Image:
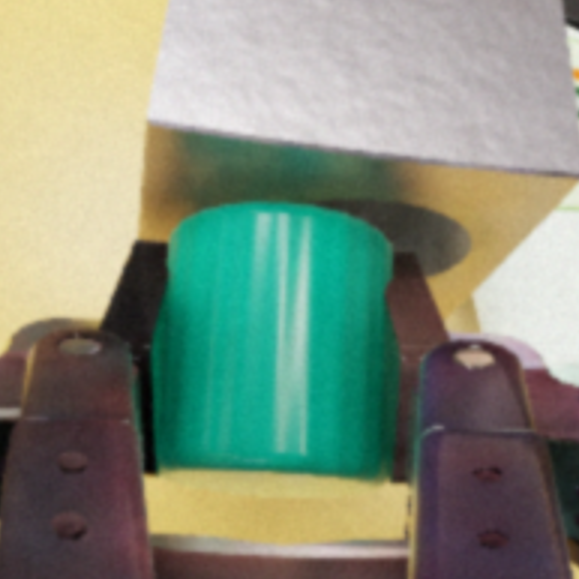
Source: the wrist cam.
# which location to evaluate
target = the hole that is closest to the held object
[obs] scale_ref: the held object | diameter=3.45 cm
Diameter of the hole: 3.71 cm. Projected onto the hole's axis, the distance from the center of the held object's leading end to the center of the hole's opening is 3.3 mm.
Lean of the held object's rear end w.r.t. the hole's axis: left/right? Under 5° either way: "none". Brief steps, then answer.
Leading end at (281, 244)
30 mm back along its center line: (270, 430)
If it were straight, that would be at (268, 430)
The difference has a component of 2.4 px right
At about 7.1 px/mm, that's 2.4 / 7.1 = 0.3 mm
Its rear end leans asin(0.3 / 30) = 1° that way, so its leading end points left
Answer: none
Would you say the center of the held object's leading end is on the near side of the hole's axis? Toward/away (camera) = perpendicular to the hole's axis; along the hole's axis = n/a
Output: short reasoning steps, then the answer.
Leading end at (281, 244), hole at (358, 247)
Gap along the axis ≈ 3.3 mm
Pushed straight in, it lands at (282, 225)
Its miss has a component of 18.7 px to the near side
Scale that way ≈ 2.43 px/mm
Offset = 18.7 / 2.43 = 7.7 mm
Answer: yes
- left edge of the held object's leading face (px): (171, 237)
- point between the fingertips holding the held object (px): (273, 302)
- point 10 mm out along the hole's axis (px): (357, 303)
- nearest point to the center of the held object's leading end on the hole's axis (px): (357, 265)
